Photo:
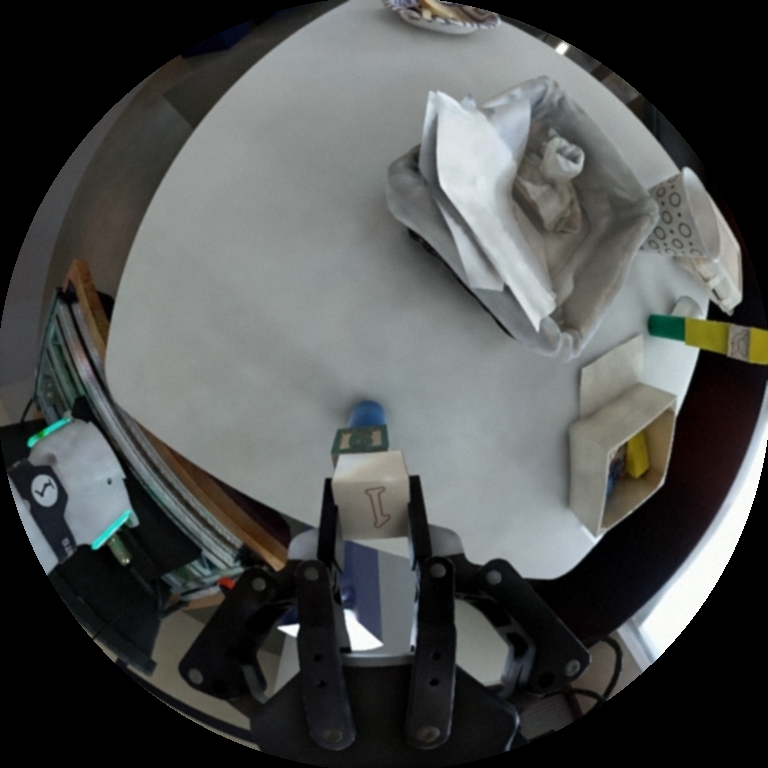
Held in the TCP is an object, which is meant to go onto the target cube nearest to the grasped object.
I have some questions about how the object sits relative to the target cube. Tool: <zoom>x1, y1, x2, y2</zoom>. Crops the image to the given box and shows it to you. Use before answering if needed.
<zoom>290, 420, 440, 570</zoom>
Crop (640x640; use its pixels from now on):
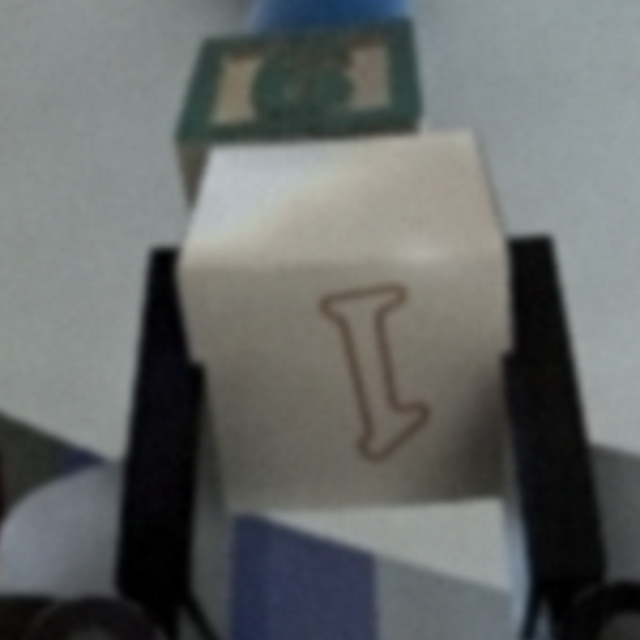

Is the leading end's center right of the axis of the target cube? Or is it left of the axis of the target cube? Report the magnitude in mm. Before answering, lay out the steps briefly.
Leading end at (354, 252), target cube at (314, 238)
Gap along the axis ≈ 3.6 mm
Pushed straight on, it lands at (354, 236)
Its miss has a component of 39.9 px right
Scale that way ≈ 8.29 px/mm
Offset = 39.9 / 8.29 = 4.8 mm
Answer: 4.8 mm right

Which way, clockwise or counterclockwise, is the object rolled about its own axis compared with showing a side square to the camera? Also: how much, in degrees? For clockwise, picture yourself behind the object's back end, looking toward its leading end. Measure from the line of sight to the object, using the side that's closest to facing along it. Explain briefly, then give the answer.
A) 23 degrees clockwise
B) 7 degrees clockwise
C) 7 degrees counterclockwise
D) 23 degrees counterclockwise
Across its leading end, its midline runs from (226, 259) to (482, 242)
Square to the camera, that would run from (225, 246) to (482, 255)
So it's rolled about 7° counterclockwise
Answer: C

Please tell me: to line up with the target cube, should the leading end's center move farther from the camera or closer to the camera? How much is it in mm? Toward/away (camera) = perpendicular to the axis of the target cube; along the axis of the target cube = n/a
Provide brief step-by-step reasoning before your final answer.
Leading end at (354, 252), target cube at (314, 238)
Gap along the axis ≈ 3.6 mm
Pushed straight on, it lands at (354, 236)
Its miss has a component of 4.1 px closer to the camera
Scale that way ≈ 6.79 px/mm
Offset = 4.1 / 6.79 = 0.6 mm
Answer: 0.6 mm farther

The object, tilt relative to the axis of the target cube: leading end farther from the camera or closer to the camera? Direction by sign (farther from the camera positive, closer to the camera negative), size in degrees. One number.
6

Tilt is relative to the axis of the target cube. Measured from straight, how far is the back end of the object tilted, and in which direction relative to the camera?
6°, toward the camera

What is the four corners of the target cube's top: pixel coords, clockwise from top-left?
(170, 141), (424, 116), (448, 323), (216, 343)

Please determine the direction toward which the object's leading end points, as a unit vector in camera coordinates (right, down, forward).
[-0.02, -0.13, 0.99]

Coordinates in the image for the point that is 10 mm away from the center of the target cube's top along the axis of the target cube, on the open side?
(311, 286)

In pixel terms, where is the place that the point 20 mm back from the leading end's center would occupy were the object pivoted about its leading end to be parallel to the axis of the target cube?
(353, 358)

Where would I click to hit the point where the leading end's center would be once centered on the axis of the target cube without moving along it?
(313, 255)
